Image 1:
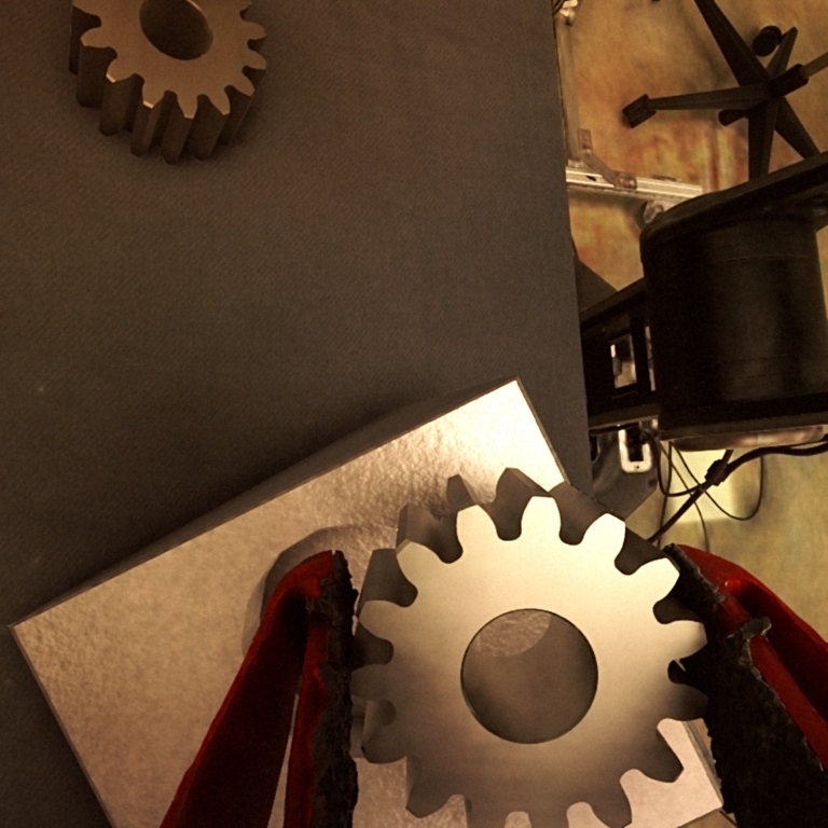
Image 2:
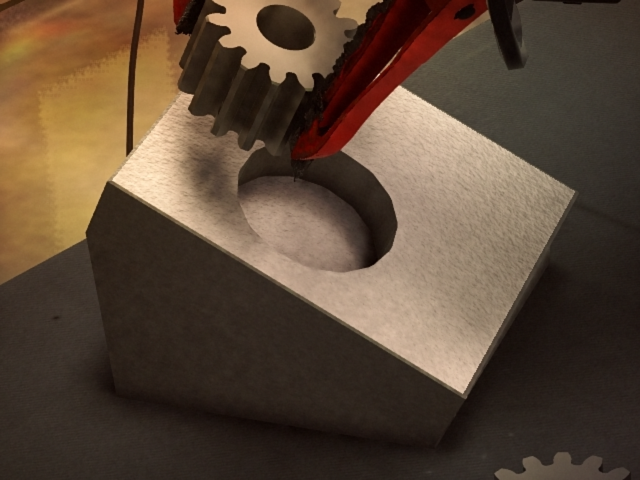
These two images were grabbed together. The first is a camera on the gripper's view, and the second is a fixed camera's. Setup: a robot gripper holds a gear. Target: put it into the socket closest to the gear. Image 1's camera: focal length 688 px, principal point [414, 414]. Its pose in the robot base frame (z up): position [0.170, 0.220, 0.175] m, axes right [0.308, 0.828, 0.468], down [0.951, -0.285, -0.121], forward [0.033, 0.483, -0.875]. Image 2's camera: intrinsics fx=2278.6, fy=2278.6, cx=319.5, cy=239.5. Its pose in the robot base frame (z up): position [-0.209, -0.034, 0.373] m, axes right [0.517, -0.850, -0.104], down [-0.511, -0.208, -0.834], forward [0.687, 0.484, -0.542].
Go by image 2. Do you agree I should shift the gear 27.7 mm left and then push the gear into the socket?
No. That move goes the wrong way. Shift the gear 27.7 mm right. Then push it straight in.
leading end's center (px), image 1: [501, 606]
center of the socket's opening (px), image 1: [361, 641]
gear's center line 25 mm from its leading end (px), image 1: [529, 675]
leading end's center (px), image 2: [254, 94]
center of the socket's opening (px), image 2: [317, 204]
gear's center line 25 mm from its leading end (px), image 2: [285, 27]
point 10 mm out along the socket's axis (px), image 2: [330, 180]
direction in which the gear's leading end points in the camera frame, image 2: [-0.33, 0.62, 0.71]
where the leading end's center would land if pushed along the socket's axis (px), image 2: [224, 158]
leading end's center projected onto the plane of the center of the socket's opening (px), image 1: [485, 563]
